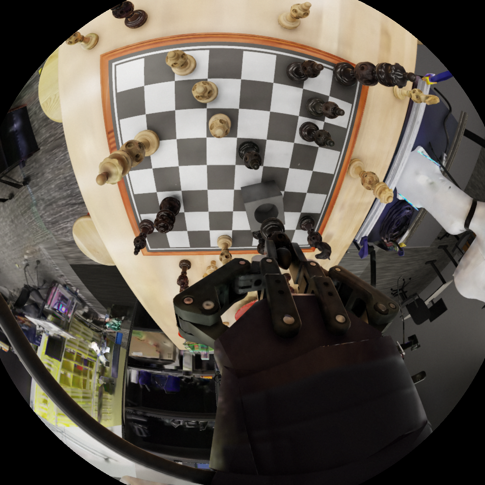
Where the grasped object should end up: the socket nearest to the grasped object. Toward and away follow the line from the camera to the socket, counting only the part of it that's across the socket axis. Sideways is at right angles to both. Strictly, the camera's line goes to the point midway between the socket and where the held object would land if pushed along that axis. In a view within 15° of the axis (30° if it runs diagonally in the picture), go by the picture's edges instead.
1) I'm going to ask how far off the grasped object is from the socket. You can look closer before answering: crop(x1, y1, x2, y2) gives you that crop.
crop(190, 170, 360, 340)
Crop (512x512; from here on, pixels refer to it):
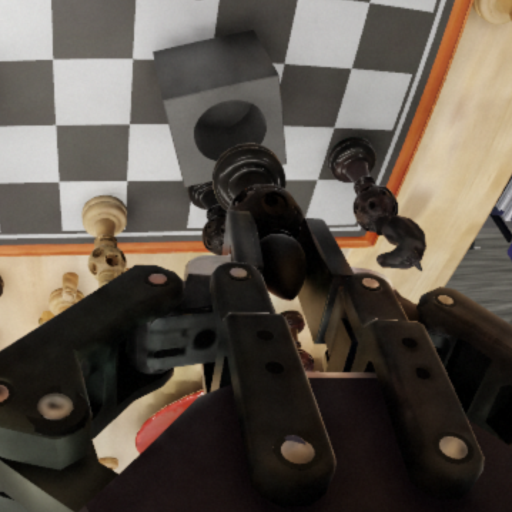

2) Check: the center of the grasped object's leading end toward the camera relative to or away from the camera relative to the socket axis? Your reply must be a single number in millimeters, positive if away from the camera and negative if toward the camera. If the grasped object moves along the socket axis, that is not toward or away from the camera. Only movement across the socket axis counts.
-0.4

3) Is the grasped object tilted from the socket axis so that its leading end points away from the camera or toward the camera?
away

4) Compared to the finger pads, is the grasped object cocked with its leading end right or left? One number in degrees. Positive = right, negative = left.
-2

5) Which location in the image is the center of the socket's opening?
[230, 132]

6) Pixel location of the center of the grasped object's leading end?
[246, 176]

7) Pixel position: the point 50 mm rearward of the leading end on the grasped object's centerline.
[265, 230]

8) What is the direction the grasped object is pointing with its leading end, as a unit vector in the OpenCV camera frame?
[0.02, -0.42, 0.91]

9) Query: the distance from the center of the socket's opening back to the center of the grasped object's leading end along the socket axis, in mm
31.6 mm

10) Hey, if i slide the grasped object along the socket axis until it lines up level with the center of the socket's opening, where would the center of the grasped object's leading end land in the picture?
[231, 131]
